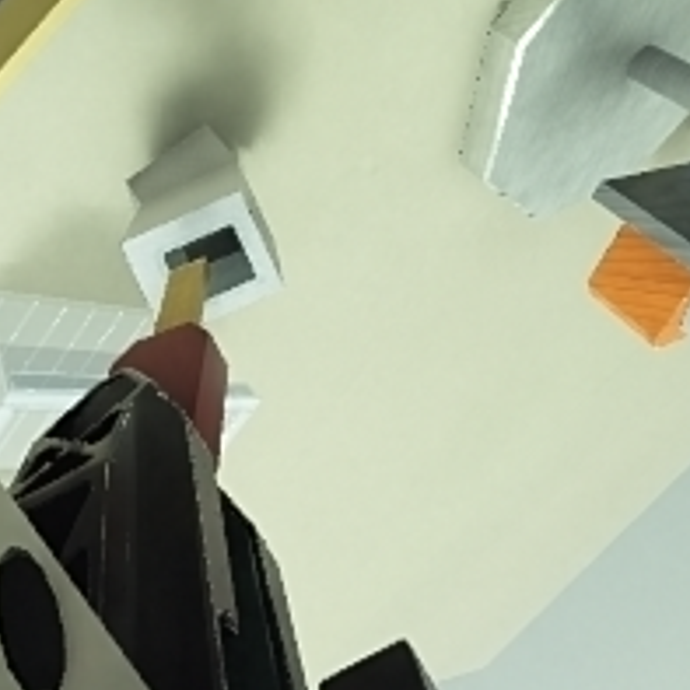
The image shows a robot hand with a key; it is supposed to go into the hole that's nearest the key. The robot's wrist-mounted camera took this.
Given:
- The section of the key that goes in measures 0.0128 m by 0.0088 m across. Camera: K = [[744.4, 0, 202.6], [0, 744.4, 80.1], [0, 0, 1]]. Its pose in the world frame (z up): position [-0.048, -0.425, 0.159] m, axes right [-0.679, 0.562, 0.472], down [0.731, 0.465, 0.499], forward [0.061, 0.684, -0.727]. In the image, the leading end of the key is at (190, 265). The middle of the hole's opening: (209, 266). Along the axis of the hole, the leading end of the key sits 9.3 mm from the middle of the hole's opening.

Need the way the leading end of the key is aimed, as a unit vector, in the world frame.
[-0.23, 0.57, -0.79]
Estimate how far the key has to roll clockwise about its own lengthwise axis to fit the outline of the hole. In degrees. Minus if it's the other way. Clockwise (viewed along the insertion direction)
+1.3
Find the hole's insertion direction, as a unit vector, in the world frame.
[0.00, 0.68, -0.73]
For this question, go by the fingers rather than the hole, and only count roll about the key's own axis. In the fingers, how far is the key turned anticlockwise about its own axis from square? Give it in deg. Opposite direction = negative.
-1.0
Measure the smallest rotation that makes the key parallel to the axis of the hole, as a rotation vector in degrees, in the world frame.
[7, -10, -9]
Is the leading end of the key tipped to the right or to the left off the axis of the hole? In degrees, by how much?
Right, 1.8 degrees
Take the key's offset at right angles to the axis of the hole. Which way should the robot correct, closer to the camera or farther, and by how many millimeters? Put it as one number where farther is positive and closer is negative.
+2 mm
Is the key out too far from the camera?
No
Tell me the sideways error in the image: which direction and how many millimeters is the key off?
Left, 4 mm
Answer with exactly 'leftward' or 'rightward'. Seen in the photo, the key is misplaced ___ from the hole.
leftward
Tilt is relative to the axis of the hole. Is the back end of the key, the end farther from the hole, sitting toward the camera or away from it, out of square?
Away from it
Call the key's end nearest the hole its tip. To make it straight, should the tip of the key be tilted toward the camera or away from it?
The tip should be tilted 14.9° away from the camera.
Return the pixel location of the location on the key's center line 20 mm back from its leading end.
(178, 320)
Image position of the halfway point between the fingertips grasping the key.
(136, 409)
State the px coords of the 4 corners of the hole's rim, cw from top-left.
(161, 254), (232, 223), (257, 278), (186, 309)
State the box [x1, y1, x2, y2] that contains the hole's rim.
[161, 223, 257, 309]
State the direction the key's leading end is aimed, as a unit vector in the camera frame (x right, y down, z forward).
[0.10, -0.30, 0.95]
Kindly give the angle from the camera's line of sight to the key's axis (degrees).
32.1 degrees
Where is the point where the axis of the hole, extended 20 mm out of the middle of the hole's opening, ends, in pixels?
(207, 295)
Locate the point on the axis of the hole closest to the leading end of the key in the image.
(208, 278)
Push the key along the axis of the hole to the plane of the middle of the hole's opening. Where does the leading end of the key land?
(192, 253)
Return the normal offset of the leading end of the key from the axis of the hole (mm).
5 mm
